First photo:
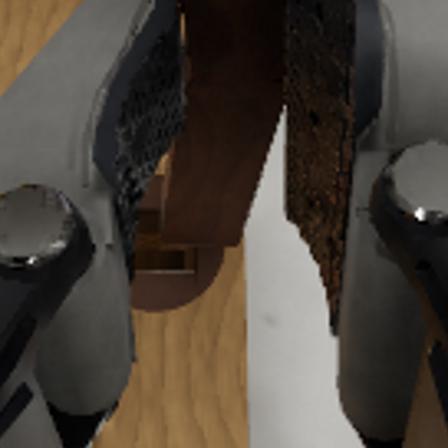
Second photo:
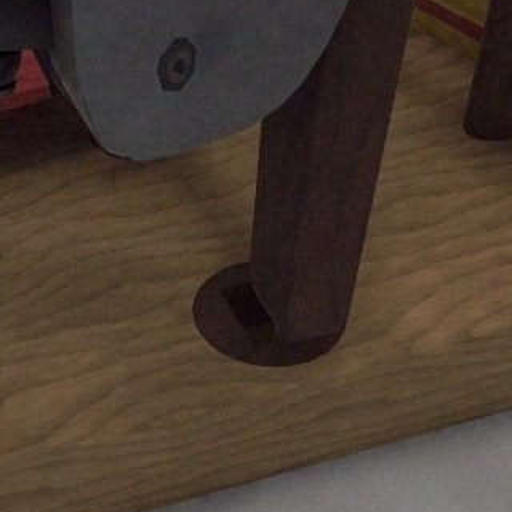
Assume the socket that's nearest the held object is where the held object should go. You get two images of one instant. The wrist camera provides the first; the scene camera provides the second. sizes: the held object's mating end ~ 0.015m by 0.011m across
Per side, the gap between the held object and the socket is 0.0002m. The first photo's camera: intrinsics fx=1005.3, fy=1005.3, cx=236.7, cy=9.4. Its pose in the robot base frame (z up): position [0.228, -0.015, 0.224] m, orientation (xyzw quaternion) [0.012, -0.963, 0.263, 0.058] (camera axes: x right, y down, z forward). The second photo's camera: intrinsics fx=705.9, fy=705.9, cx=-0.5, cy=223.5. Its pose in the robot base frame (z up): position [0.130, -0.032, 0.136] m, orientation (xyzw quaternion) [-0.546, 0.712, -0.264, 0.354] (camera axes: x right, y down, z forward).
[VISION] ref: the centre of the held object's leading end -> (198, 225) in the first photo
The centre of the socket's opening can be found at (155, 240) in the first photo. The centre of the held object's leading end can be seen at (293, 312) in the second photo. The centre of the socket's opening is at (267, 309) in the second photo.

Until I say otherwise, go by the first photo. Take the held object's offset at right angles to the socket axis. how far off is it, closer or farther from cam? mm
farther, 2.5 mm
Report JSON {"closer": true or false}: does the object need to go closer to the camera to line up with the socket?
{"closer": true}
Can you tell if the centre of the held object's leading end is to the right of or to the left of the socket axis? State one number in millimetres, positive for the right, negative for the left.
+7.6
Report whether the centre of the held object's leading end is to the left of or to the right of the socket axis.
right
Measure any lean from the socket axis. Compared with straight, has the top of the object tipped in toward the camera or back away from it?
It has tipped 3.6 degrees back away from the camera.
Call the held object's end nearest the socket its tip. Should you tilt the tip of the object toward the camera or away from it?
away
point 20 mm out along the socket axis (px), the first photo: (160, 206)
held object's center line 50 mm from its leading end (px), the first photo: (226, 100)
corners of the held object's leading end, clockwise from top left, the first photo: (164, 200), (232, 203), (232, 250), (162, 247)
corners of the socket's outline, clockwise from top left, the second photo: (220, 290), (277, 275), (317, 330), (255, 347)
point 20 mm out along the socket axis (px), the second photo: (268, 232)
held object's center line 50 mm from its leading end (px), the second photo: (330, 56)
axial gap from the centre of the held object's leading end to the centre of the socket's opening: 6.8 mm
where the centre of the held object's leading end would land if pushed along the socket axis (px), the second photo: (292, 337)
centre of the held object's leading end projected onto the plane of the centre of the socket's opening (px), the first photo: (195, 236)
